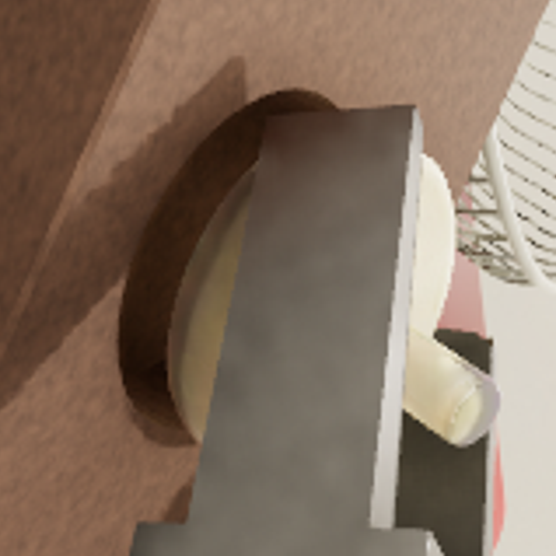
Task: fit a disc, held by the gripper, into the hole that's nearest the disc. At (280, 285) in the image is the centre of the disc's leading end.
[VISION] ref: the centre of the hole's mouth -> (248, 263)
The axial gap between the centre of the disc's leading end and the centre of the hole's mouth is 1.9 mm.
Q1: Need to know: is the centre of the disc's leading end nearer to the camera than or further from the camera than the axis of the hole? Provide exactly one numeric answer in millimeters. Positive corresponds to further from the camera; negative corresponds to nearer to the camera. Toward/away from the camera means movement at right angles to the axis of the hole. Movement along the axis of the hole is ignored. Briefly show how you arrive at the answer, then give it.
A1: Leading end at (280, 285), hole at (248, 263)
Gap along the axis ≈ 1.9 mm
Pushed straight in, it lands at (268, 279)
Its miss has a component of 25.0 px further from the camera
Scale that way ≈ 4.34 px/mm
Offset = 25.0 / 4.34 = 5.8 mm
So: 5.8
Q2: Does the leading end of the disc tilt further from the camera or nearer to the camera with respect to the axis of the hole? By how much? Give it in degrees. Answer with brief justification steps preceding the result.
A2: If it were straight, the disc would be seen about 61° from end-on
It's seen about 60° from end-on
Its back end leans 61 - 60 = 1° nearer to the camera, so its leading end points further from the camera
So: 1° further
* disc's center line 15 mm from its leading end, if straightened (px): (384, 338)
